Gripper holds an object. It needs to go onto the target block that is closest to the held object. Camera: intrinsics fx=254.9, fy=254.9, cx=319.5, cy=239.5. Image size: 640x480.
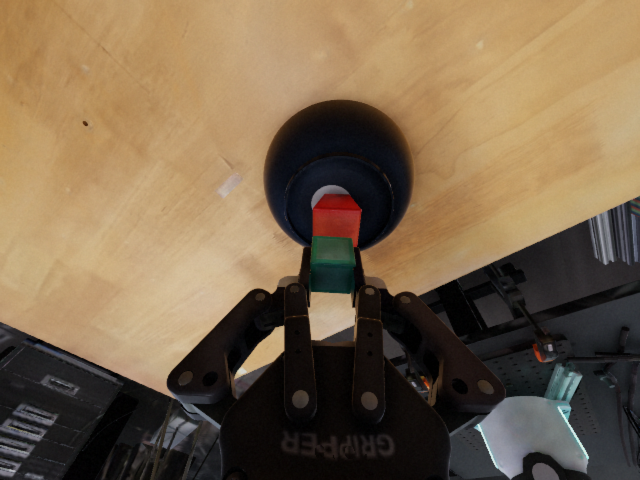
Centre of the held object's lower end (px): (331, 250)
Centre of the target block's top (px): (335, 229)
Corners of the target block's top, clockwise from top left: (312, 208), (361, 210), (357, 247), (312, 246)
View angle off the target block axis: 33°
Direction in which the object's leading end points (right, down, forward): [0.02, -0.59, 0.81]
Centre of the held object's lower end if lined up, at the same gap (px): (336, 253)
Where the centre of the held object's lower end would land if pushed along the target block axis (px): (331, 226)
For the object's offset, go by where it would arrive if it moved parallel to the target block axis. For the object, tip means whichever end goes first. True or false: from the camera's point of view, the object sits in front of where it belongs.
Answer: True
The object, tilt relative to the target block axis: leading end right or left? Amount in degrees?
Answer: 1° left
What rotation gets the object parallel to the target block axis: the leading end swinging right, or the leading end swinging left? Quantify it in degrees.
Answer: 1° right
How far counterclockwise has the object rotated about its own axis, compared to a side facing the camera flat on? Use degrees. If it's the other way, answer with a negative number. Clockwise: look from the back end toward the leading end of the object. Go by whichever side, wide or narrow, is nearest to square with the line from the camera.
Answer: -5
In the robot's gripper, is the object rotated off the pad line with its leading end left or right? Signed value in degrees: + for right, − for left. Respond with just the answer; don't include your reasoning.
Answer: 0
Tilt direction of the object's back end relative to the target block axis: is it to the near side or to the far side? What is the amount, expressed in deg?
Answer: 1° to the far side
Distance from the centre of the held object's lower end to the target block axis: 4.6 mm
